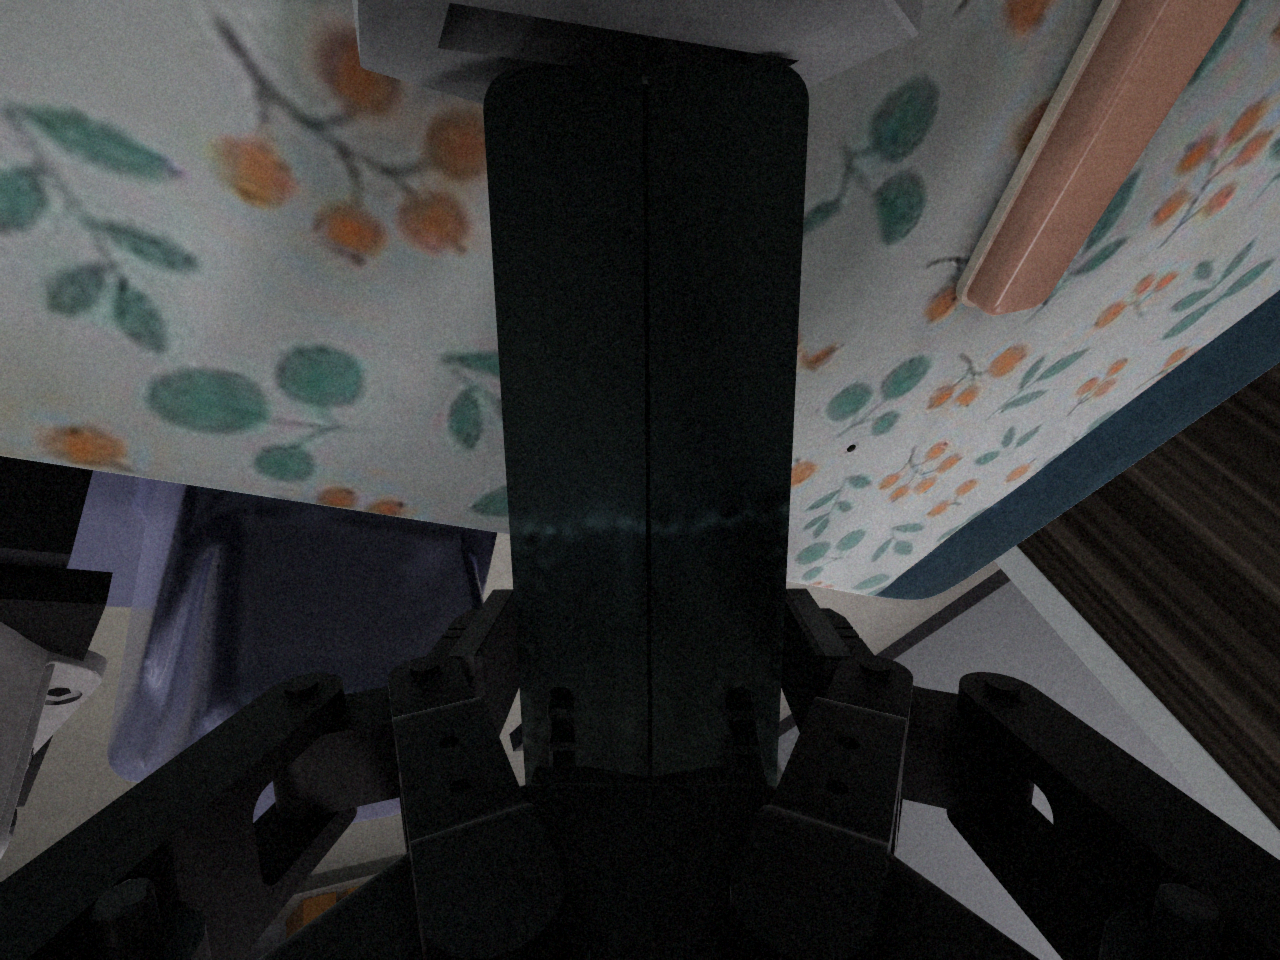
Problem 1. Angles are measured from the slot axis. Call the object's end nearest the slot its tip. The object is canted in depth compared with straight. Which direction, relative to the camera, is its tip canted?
Away from the camera
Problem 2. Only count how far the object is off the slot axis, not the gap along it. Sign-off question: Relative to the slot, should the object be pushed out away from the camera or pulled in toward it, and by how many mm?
In toward the camera, 7.0 mm
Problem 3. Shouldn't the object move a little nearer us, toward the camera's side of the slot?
Yes
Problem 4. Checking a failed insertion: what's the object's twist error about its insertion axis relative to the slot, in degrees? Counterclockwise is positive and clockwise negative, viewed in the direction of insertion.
25°
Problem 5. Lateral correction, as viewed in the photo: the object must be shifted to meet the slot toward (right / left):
Left
